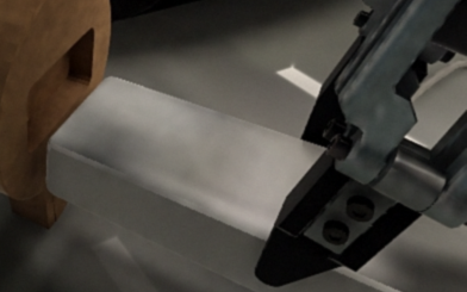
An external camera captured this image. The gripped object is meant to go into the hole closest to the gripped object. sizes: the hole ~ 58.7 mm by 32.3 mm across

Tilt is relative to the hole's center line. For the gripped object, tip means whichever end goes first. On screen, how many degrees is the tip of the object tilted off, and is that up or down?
2°, up
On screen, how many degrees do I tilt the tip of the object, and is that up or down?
2°, down
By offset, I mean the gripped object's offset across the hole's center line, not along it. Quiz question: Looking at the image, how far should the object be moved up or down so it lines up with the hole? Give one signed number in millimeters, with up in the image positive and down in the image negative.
+15.0 mm
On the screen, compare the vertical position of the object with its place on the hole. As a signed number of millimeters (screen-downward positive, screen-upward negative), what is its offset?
+15.0 mm
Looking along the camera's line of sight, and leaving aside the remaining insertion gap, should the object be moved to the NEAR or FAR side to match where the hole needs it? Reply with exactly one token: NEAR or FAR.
NEAR
